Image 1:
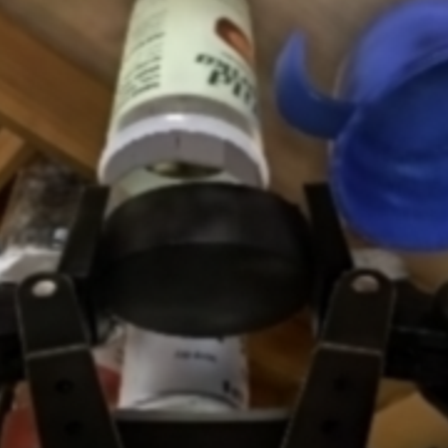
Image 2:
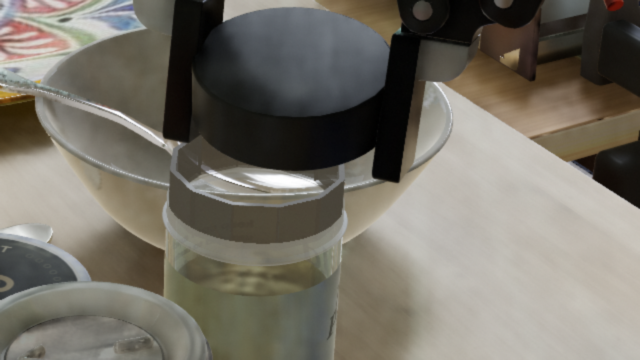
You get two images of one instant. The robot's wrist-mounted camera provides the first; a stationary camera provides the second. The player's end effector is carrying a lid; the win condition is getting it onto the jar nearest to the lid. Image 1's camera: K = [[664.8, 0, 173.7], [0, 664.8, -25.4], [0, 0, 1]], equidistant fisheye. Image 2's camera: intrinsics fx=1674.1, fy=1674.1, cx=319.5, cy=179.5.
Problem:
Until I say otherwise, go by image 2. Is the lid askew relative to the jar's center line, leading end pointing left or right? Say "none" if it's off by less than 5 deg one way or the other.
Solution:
none
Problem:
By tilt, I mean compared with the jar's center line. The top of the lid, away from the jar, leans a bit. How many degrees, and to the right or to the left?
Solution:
2° to the left
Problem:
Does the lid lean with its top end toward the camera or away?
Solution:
toward
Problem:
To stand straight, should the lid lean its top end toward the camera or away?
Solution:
away
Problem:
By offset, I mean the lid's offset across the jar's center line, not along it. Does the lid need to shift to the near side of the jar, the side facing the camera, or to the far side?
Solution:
near
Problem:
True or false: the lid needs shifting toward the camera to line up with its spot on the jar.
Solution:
True
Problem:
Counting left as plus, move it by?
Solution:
8.1 mm
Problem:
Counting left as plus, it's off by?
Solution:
-8.1 mm
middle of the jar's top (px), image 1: (181, 219)
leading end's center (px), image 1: (205, 242)
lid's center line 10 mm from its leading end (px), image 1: (205, 277)
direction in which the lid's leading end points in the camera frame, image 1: [0.03, -0.58, 0.81]
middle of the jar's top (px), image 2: (258, 163)
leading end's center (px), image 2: (293, 110)
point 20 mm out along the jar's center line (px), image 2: (262, 92)
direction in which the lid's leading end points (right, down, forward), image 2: [-0.03, 0.80, 0.60]
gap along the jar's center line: 13.5 mm
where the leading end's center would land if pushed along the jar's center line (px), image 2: (290, 157)
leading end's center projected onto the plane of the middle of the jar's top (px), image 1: (206, 203)
